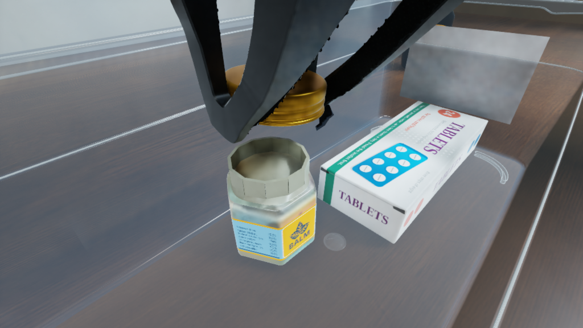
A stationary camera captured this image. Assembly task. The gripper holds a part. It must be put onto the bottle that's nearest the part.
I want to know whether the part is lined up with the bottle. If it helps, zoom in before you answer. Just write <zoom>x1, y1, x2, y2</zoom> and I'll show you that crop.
<zoom>170, 50, 360, 240</zoom>
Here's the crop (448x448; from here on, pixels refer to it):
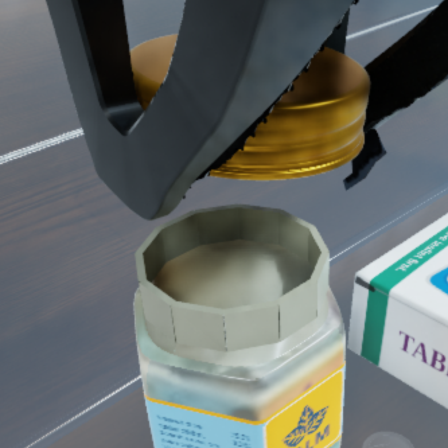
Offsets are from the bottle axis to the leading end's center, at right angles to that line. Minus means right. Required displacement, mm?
4 mm
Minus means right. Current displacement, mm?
-4 mm
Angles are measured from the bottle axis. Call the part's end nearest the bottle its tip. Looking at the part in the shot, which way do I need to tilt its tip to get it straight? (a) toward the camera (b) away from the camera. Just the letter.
b
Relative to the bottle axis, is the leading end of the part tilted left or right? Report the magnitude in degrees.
Left, 6.0°
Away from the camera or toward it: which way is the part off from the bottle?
away
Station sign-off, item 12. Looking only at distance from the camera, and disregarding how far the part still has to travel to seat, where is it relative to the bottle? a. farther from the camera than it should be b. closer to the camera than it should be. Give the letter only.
a
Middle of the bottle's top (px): (231, 252)
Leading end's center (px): (244, 128)
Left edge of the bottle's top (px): (134, 258)
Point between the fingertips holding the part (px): (240, 168)
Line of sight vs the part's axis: 68.5°
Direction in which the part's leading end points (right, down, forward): [-0.09, 0.83, 0.54]
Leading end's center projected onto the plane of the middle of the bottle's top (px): (250, 233)
